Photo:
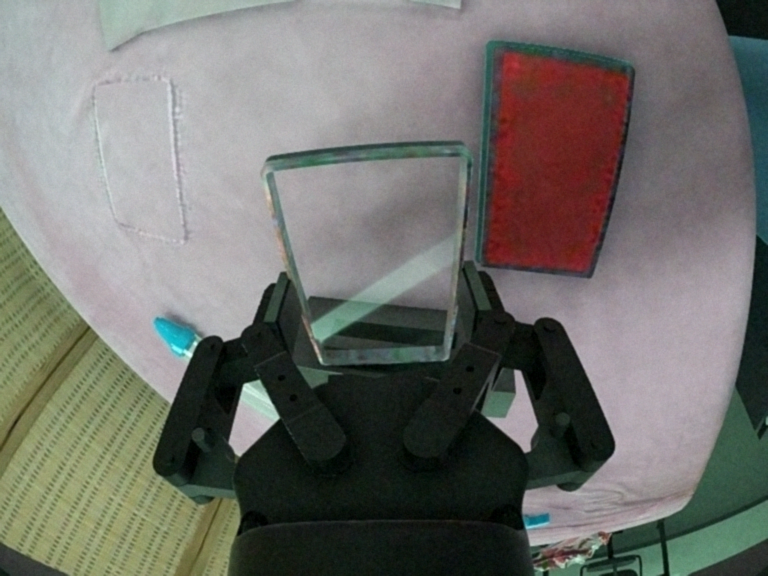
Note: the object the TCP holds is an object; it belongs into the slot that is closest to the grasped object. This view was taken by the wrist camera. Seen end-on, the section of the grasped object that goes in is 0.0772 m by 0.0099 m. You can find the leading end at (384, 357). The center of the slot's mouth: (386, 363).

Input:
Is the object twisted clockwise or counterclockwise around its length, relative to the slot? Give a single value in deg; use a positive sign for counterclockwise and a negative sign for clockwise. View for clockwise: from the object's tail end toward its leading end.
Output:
12
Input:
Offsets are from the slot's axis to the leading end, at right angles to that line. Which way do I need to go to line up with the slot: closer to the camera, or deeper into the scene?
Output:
Closer to the camera.
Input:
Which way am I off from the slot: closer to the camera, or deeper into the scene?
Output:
Deeper into the scene.
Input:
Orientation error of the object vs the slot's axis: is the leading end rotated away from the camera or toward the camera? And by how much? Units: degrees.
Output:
Away, 7 deg
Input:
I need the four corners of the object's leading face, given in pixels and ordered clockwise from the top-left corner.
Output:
(322, 352), (445, 347), (447, 361), (321, 366)
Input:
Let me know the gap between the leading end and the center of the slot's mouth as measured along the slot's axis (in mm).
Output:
2.1 mm
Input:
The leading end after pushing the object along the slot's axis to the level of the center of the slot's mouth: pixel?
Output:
(384, 359)
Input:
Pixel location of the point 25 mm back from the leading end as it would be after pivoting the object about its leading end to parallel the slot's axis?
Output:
(383, 327)
